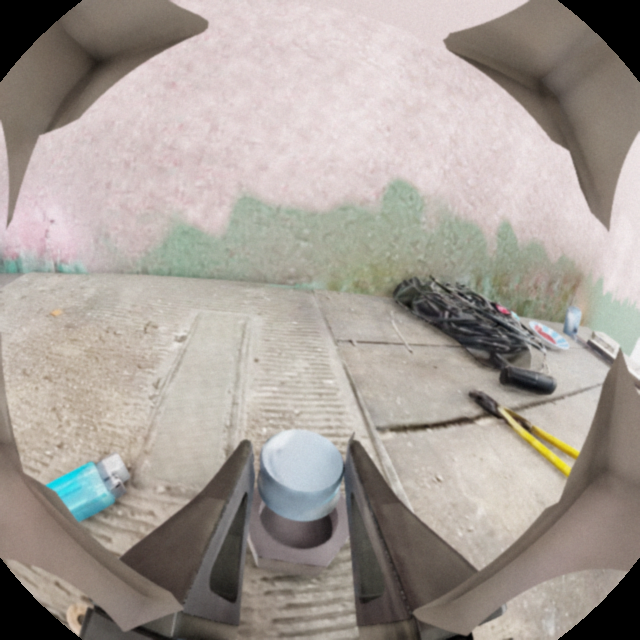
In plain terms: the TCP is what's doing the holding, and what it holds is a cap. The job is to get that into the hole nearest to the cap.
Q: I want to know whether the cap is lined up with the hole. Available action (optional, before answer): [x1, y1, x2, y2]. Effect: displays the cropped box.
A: [210, 440, 360, 590]
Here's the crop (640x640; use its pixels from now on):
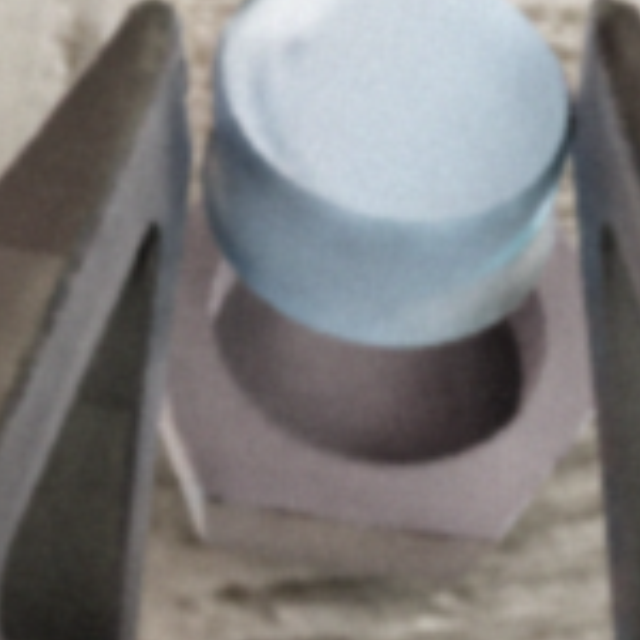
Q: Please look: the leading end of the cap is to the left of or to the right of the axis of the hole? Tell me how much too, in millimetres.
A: Left, 3.5 mm
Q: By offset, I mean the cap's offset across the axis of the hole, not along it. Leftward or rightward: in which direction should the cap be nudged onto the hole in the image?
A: Rightward
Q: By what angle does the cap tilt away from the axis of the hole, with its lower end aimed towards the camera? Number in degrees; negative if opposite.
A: 1
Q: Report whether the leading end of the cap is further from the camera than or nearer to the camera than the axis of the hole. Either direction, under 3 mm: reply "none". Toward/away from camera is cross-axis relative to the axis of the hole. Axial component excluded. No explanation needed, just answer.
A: Further
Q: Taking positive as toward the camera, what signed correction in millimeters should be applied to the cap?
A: +4.2 mm
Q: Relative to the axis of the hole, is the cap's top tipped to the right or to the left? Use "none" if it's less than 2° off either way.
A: none
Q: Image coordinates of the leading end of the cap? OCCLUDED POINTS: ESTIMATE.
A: [378, 196]
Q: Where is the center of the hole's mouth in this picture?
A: [380, 318]
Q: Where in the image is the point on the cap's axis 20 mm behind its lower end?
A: [410, 80]
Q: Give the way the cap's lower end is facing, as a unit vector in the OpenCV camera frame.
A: [-0.19, 0.90, 0.40]
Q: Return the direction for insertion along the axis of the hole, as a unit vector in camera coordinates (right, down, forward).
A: [-0.17, 0.89, 0.42]
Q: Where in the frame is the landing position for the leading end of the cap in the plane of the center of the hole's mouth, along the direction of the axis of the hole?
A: [357, 278]
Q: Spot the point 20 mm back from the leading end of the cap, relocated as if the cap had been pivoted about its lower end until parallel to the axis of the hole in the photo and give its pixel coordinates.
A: [407, 83]
